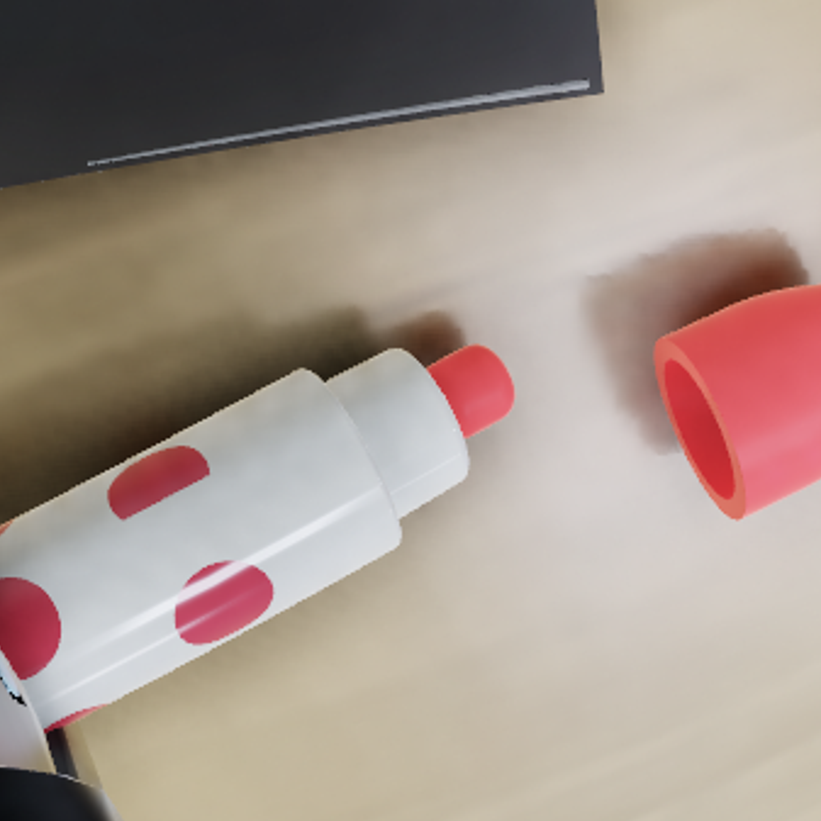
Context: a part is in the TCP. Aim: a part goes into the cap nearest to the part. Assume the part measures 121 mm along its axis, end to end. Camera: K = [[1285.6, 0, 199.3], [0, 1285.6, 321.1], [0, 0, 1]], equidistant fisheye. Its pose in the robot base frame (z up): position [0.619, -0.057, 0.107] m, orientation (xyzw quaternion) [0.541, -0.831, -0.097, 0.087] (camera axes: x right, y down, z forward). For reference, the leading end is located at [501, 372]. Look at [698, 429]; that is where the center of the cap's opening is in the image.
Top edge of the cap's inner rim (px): [668, 358]
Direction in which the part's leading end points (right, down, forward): [0.88, -0.46, 0.13]
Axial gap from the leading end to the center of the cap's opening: 14.2 mm
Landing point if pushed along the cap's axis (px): [647, 306]
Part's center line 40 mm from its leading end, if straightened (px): [74, 552]
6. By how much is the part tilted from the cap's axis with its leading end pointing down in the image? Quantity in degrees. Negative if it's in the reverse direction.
-6
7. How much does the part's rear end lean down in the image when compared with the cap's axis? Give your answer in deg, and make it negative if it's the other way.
6
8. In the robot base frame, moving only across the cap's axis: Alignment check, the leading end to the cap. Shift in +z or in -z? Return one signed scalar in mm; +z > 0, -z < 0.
4.1
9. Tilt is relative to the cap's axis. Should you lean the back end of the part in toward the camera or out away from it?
away
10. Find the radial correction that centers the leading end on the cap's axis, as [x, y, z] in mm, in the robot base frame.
[-10.9, 0.0, 4.1]
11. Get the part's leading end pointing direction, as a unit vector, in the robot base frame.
[0.02, -0.98, -0.21]
